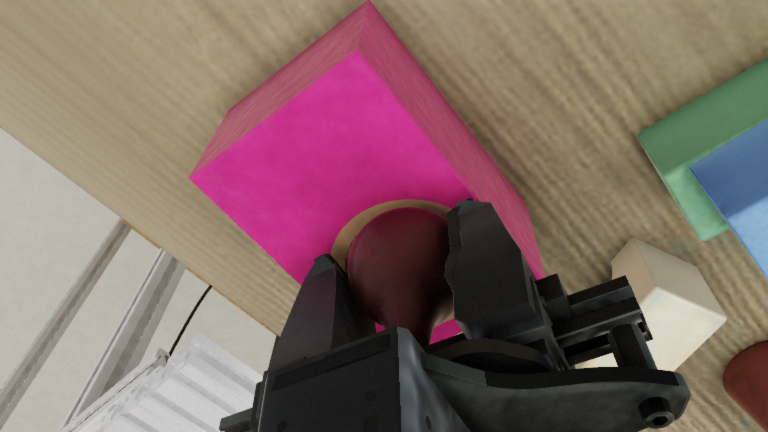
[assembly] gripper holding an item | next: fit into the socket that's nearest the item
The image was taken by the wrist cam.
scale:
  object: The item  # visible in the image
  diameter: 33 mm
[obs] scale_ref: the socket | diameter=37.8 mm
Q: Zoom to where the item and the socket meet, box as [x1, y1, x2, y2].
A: [260, 122, 570, 432]
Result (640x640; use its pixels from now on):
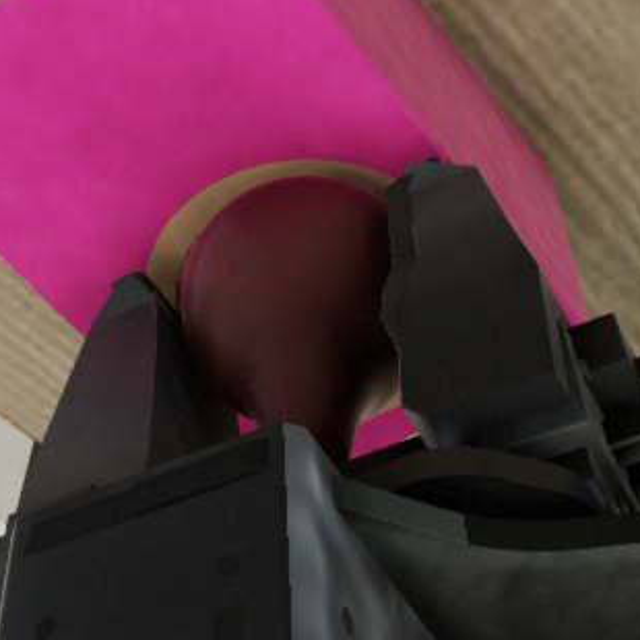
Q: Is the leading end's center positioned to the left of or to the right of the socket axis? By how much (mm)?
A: 0 mm
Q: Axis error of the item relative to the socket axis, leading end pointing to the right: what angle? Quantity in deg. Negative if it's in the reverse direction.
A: -1
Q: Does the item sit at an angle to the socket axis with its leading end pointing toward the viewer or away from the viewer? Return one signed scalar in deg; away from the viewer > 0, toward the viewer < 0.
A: 1
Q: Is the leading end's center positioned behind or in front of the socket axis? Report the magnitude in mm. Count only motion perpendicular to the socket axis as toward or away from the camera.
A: 9 mm in front
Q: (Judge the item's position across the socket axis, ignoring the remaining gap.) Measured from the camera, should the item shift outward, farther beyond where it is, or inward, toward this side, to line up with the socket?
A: Outward
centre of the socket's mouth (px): [309, 301]
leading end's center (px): [307, 263]
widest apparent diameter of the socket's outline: 269 px
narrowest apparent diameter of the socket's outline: 214 px
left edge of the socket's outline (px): [175, 299]
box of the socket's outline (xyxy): [176, 188, 444, 403]
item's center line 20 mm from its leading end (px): [308, 356]
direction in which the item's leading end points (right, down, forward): [0.03, -0.53, 0.85]
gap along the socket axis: 3 mm
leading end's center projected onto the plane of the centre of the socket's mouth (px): [307, 250]
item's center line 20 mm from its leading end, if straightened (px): [306, 357]
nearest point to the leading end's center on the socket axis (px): [309, 314]
